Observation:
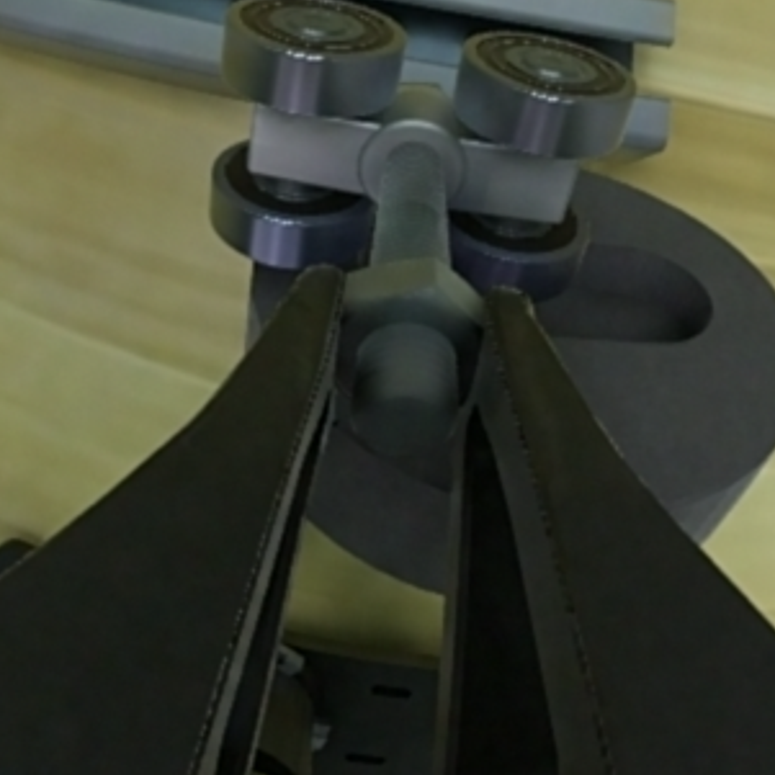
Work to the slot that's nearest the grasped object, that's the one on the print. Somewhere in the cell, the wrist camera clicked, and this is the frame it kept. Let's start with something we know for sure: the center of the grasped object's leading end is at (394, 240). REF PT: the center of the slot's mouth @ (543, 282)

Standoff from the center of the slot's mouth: 4 mm
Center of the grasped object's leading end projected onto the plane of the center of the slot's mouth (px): (391, 254)
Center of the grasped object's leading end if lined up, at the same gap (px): (548, 268)
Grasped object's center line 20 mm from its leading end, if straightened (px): (410, 162)
